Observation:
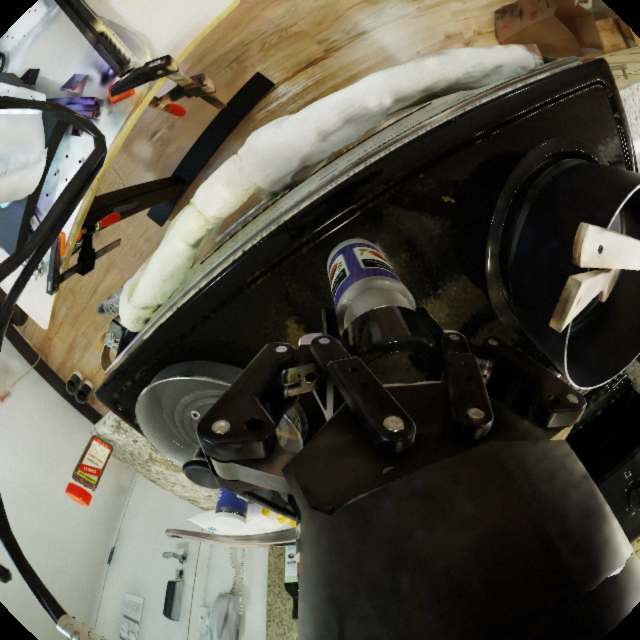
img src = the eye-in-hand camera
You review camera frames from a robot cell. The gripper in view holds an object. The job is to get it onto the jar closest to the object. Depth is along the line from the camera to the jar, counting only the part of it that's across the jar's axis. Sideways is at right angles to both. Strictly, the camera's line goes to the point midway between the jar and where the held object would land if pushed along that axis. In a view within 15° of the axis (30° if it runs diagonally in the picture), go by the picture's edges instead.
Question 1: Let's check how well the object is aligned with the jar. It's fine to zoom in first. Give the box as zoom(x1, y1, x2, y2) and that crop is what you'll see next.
zoom(290, 260, 450, 420)
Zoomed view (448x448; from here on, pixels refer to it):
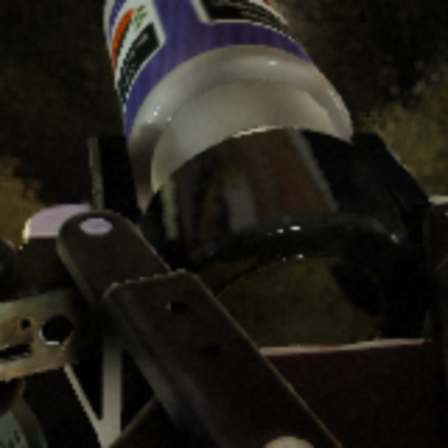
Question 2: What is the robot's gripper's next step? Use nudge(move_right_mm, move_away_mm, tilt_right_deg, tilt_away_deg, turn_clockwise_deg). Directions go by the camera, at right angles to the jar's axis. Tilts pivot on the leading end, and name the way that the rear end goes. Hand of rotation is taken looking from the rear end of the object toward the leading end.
nudge(0.9, 2.8, 3, -7, 0)
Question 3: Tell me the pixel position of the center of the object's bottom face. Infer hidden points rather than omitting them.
[266, 231]
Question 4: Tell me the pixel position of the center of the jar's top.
[266, 217]
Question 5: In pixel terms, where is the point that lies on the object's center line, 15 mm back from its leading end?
[283, 294]
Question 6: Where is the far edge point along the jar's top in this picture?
[293, 290]
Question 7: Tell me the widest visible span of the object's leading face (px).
254
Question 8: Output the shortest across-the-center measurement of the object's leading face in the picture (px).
181
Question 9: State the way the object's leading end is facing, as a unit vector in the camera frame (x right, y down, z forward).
[-0.03, -0.62, 0.78]
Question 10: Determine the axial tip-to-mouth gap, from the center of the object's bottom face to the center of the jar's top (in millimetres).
7.5
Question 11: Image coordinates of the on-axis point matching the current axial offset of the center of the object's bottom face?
[275, 241]
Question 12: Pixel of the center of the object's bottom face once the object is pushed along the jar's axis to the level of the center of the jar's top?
[257, 207]
